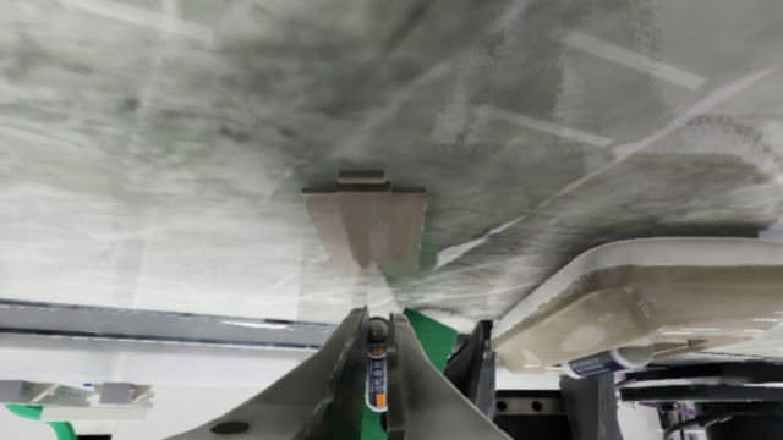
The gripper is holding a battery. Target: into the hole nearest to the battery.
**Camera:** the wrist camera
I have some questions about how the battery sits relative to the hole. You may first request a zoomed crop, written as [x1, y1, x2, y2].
[310, 310, 440, 440]
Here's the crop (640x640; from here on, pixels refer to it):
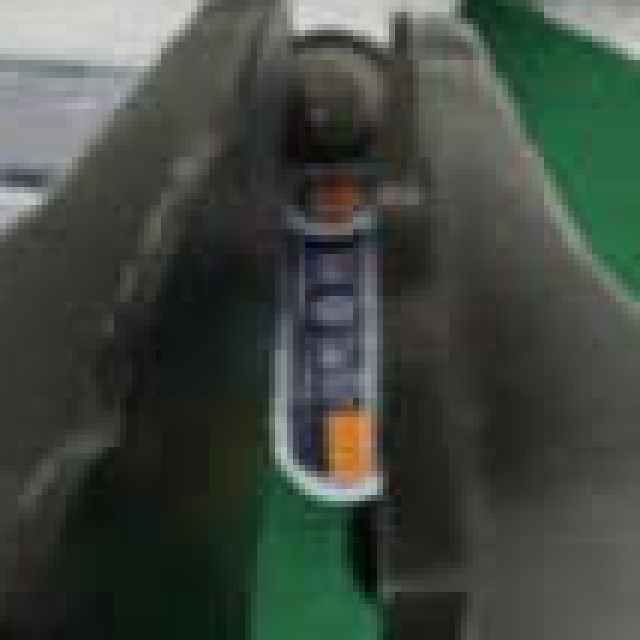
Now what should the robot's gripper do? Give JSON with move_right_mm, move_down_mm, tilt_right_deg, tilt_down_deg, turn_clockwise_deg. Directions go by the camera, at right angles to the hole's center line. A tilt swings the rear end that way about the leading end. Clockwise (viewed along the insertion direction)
{"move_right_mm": 5.5, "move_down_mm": 7.0, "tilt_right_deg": 1, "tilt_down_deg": 26, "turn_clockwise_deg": 0}
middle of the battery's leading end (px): (345, 437)
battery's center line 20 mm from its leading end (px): (337, 291)
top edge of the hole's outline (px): (418, 460)
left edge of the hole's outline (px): (344, 540)
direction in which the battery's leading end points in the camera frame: [0.01, 0.75, 0.66]
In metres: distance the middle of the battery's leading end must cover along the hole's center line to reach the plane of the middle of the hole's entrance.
Can't tell exactly when looking along the axis: probably 0.0000 to 0.0060 m. A side view would help.
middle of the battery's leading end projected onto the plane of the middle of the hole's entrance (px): (345, 438)
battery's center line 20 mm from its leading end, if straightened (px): (342, 428)
